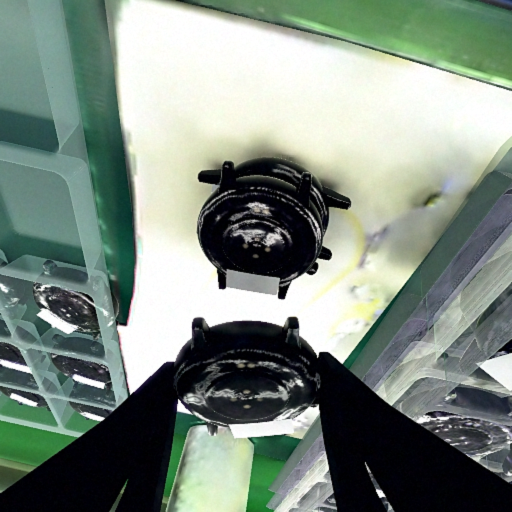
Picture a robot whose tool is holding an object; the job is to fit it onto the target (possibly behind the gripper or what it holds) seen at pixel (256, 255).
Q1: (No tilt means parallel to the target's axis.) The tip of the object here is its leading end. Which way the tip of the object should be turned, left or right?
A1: It should be turned to the right.

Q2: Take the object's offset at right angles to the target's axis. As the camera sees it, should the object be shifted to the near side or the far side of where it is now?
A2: the near side

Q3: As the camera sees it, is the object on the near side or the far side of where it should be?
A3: the far side

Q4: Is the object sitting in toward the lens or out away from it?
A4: out

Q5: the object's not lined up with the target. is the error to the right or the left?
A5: to the right

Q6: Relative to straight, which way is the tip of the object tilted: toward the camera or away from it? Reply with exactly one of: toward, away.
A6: away

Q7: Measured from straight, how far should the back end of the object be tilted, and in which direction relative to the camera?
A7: 5°, away from the camera
